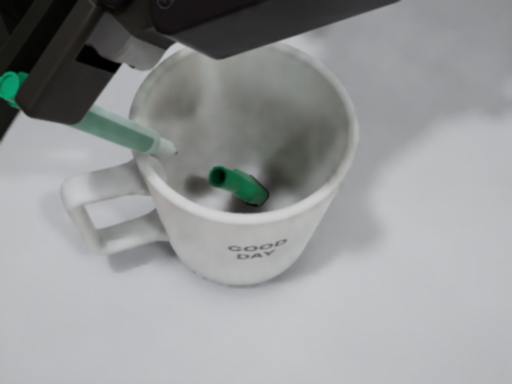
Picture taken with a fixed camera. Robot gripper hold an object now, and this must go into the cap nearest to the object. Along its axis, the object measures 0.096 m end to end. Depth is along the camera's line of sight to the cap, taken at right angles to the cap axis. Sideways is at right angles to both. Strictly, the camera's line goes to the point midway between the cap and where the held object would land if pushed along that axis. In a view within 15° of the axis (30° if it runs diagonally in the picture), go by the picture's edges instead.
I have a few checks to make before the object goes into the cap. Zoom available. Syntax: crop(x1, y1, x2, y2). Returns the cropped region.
crop(110, 110, 250, 250)
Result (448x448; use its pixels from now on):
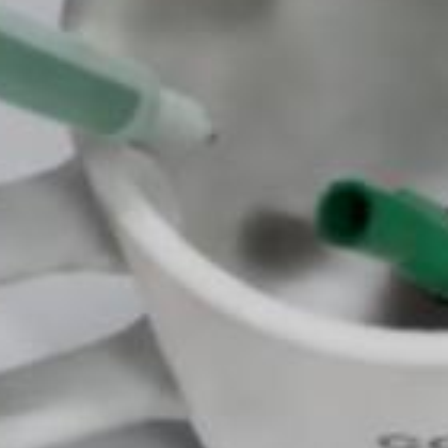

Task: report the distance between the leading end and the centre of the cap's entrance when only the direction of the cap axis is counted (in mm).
34 mm

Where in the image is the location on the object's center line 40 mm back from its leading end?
[39, 69]

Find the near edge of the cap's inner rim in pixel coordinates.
[367, 221]

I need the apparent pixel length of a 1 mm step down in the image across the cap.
6.9

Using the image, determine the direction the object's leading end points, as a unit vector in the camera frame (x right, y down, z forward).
[0.37, 0.13, 0.92]

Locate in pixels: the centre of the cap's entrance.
[346, 212]

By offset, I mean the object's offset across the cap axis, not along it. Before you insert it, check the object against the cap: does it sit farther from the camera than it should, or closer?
Farther

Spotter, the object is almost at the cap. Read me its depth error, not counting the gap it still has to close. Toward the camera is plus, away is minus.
-5 mm

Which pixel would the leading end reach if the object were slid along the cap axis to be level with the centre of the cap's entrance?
[322, 183]

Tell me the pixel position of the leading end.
[212, 137]

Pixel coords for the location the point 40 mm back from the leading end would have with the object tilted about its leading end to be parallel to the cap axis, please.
[43, 67]
